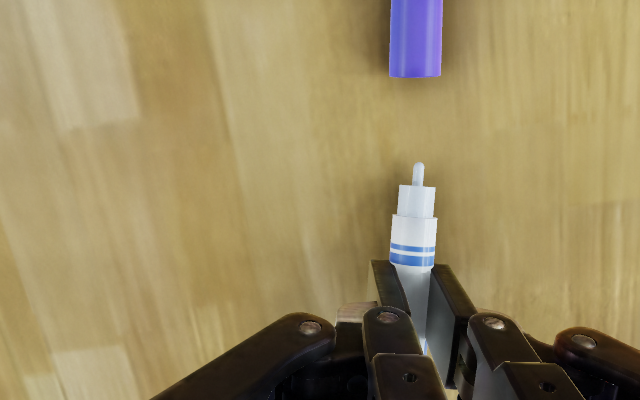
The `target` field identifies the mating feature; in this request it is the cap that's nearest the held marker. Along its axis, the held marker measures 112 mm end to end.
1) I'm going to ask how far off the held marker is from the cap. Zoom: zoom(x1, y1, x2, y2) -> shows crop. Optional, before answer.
zoom(220, 0, 540, 320)
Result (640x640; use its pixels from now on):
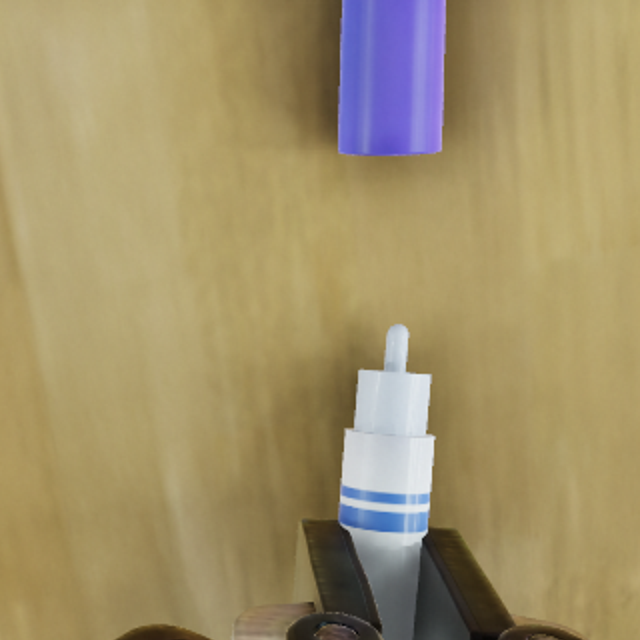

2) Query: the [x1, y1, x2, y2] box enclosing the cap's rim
[346, 149, 432, 155]

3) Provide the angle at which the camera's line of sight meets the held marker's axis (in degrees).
88°

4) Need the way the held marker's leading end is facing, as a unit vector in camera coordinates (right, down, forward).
[0.07, -1.00, -0.05]

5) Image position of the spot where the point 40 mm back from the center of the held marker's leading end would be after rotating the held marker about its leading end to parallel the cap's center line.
[391, 553]

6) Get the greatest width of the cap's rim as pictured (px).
87 px

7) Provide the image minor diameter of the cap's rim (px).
6 px

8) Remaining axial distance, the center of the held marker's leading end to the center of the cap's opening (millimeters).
26.9 mm

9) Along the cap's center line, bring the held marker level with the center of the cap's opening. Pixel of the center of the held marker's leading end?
[404, 150]

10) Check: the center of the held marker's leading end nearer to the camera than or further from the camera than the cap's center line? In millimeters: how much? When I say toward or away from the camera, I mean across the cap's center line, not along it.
Hard to tell from this view: somewhere between 12.0 mm nearer and 7.0 mm further. A closer look or another angle would help.

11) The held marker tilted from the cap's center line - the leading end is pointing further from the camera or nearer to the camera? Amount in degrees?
Further, 15°

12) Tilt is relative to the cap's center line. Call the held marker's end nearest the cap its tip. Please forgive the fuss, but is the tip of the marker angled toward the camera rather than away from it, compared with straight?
No

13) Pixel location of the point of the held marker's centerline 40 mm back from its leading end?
[379, 572]

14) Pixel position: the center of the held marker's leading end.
[398, 324]

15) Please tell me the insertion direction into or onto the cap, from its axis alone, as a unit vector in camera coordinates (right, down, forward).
[-0.03, -0.95, -0.30]

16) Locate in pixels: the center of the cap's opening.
[389, 151]
